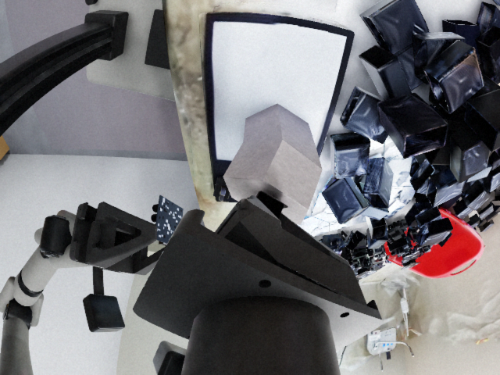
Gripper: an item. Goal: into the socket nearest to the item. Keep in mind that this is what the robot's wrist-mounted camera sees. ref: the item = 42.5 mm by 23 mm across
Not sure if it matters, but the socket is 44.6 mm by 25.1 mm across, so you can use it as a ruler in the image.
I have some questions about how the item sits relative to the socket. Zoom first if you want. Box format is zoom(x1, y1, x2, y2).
zoom(210, 140, 310, 240)
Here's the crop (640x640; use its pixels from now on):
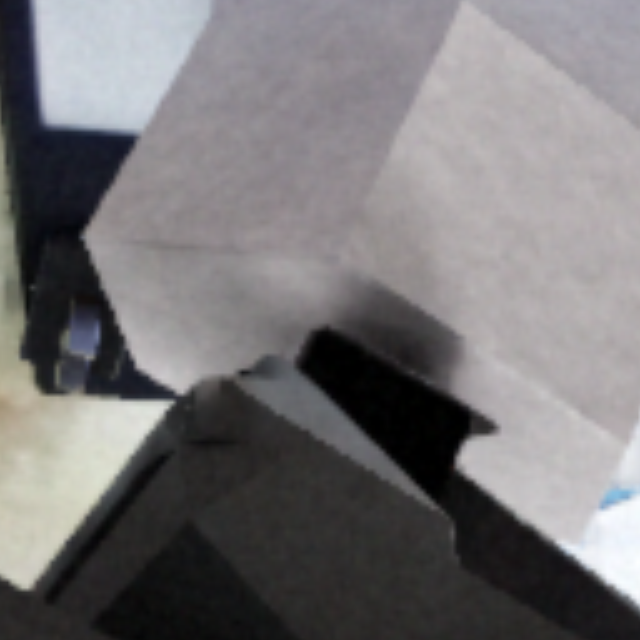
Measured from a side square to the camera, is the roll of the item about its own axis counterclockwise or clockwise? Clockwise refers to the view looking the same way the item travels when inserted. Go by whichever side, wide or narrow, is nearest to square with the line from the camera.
Clockwise
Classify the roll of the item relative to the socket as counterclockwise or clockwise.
Counterclockwise
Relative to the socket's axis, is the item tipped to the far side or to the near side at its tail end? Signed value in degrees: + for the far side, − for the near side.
-1
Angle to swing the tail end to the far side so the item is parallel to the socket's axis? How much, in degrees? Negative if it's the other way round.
1
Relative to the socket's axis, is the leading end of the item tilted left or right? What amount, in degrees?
1° right
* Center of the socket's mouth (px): x=347, y=404
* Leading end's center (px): x=346, y=403
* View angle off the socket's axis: 71°
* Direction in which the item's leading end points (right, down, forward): [0.43, -0.82, 0.37]
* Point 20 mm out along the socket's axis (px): x=285, y=535
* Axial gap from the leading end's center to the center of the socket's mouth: 1 mm
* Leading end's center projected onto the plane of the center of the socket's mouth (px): x=348, y=398
